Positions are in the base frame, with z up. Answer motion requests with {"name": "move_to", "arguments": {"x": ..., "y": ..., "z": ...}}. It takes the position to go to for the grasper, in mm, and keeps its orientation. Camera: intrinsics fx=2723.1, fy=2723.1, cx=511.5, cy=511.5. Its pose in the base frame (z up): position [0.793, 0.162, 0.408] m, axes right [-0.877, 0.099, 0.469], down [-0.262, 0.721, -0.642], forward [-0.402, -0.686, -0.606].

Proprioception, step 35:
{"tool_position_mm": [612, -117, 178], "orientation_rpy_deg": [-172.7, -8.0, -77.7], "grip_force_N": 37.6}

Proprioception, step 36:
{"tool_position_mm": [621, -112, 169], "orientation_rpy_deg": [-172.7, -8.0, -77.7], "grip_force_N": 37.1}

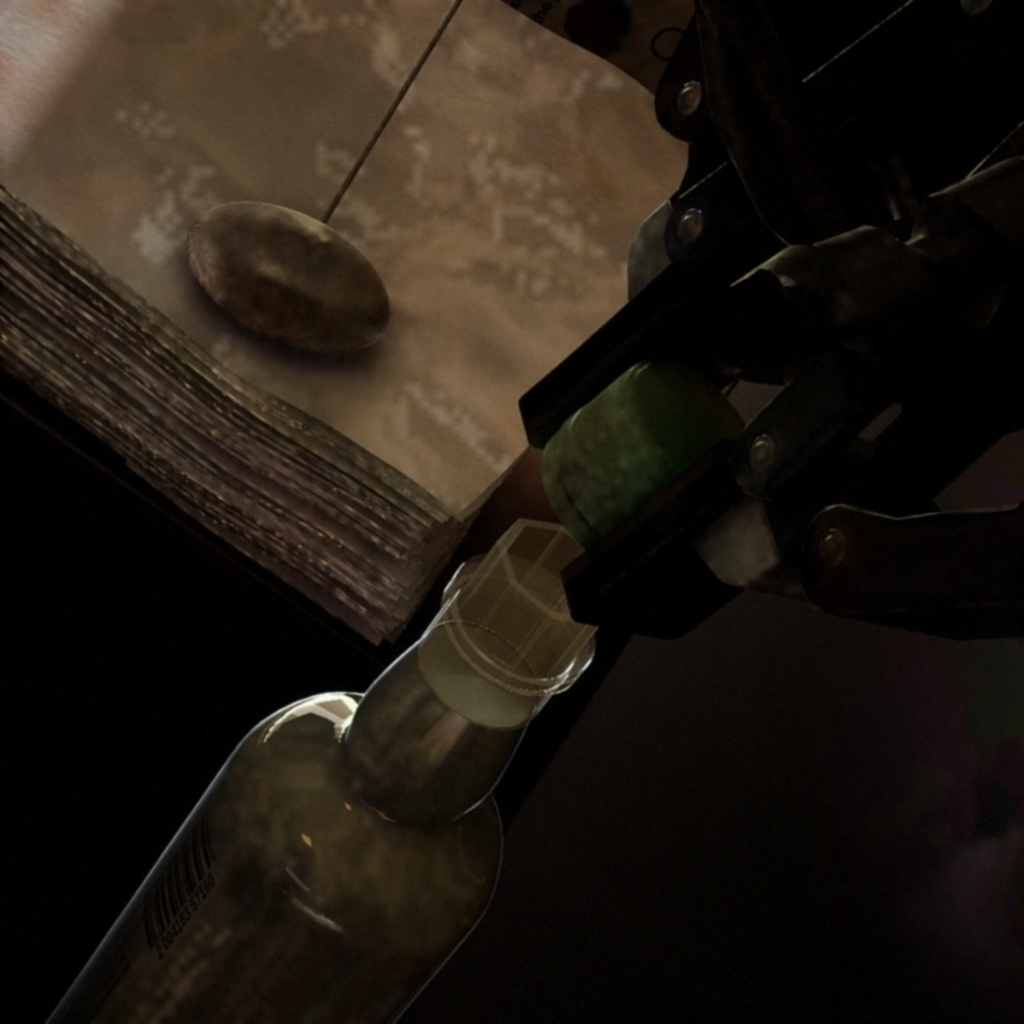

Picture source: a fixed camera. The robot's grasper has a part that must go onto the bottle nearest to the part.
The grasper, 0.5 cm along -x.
{"name": "move_to", "arguments": {"x": 616, "y": -112, "z": 169}}
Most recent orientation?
[-172.7, -8.0, -77.7]
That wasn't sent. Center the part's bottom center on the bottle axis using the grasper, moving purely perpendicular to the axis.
{"name": "move_to", "arguments": {"x": 623, "y": -108, "z": 169}}
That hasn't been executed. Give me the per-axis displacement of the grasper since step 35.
[9, 5, -9]
